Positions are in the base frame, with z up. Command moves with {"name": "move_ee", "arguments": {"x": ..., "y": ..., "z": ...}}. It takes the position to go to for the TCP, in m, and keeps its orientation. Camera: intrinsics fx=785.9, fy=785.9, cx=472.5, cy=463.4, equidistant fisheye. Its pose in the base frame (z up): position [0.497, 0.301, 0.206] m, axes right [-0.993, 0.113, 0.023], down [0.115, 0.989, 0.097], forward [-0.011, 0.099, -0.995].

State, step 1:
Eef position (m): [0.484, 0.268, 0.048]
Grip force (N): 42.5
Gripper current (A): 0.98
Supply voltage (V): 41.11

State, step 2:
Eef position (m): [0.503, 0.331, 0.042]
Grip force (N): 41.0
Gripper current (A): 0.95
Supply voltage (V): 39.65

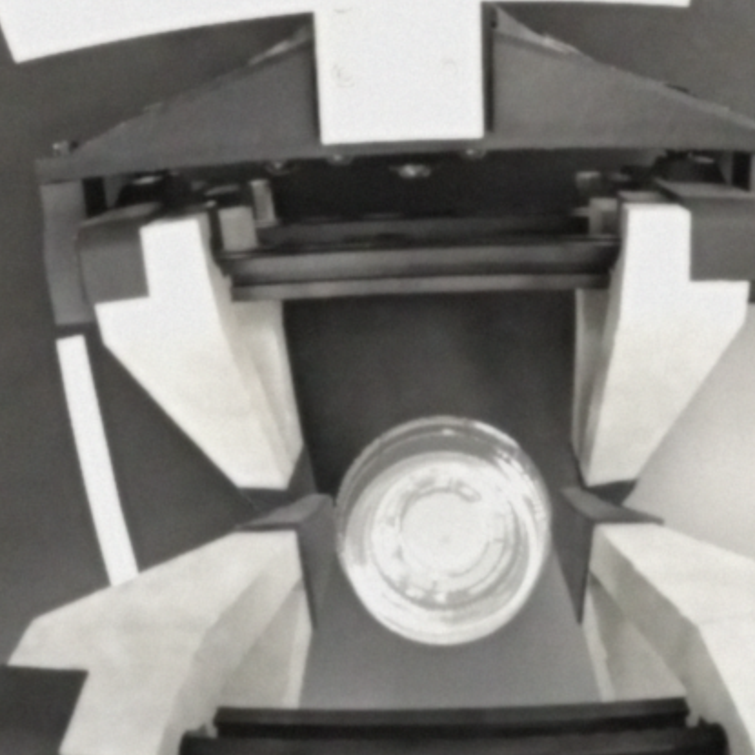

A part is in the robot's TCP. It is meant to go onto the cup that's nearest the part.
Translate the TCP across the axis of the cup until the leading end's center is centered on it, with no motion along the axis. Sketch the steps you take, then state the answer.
Now at [0.503, 0.331, 0.042]
Move by [0.001, 0.006, 0.000]
x: 0.503 + 0.001 = 0.504
y: 0.331 + 0.006 = 0.337
z: 0.042 + 0.000 = 0.042
Final answer: {"name": "move_ee", "arguments": {"x": 0.504, "y": 0.337, "z": 0.042}}
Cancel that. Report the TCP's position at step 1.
[0.484, 0.268, 0.048]
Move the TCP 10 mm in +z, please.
{"name": "move_ee", "arguments": {"x": 0.503, "y": 0.331, "z": 0.052}}
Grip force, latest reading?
41.0 N
